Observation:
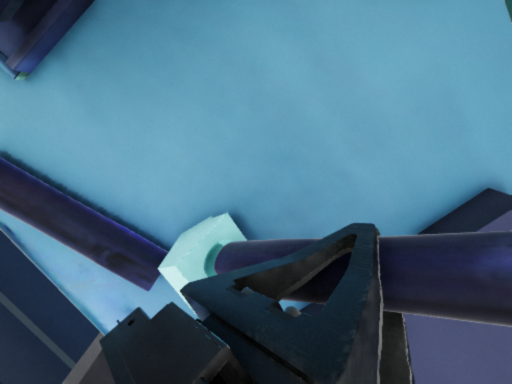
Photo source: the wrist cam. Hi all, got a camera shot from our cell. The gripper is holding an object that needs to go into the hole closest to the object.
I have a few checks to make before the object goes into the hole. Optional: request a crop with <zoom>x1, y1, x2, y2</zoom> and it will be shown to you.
<zoom>130, 74, 440, 384</zoom>
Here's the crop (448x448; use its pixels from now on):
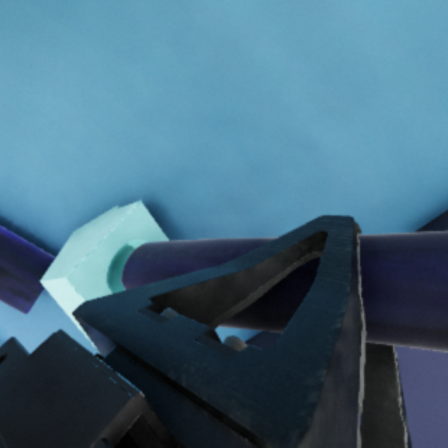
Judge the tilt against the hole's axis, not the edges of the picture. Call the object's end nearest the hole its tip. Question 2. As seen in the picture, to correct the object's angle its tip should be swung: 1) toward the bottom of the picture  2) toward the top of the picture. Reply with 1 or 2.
1
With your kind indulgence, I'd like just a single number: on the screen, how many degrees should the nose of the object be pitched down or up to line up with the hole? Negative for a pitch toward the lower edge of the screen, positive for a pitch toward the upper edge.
-5.9°
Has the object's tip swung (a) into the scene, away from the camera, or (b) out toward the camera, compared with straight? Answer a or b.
b
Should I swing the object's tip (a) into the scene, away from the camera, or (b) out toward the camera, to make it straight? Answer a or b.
a
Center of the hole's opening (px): (140, 279)
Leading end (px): (147, 278)
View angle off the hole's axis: 37.4°
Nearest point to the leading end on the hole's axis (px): (148, 278)
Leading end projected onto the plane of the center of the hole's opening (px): (140, 279)
